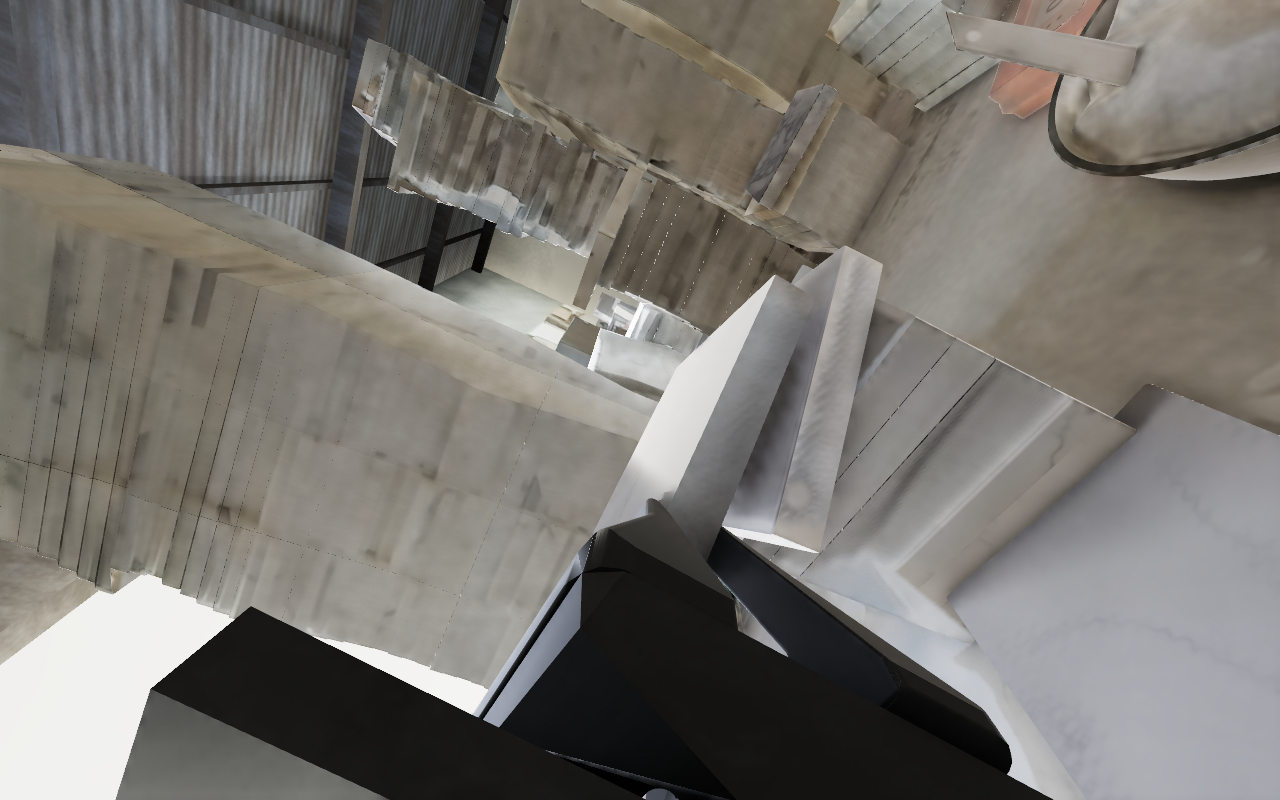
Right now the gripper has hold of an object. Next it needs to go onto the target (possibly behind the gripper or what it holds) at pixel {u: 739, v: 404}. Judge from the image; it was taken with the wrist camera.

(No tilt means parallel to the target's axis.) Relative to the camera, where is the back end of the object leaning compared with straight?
Away from the camera
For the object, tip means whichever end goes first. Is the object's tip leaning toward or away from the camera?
It's leaning toward the camera.
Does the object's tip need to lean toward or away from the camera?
It needs to lean away from the camera.
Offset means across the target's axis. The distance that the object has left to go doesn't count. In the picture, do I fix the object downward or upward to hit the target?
Fix it upward in the picture.
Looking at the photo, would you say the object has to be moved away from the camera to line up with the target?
Yes
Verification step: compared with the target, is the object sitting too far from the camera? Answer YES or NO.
NO
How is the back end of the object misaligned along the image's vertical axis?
Tilted up
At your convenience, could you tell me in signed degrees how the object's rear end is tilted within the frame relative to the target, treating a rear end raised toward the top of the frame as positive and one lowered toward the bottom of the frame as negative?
+7°
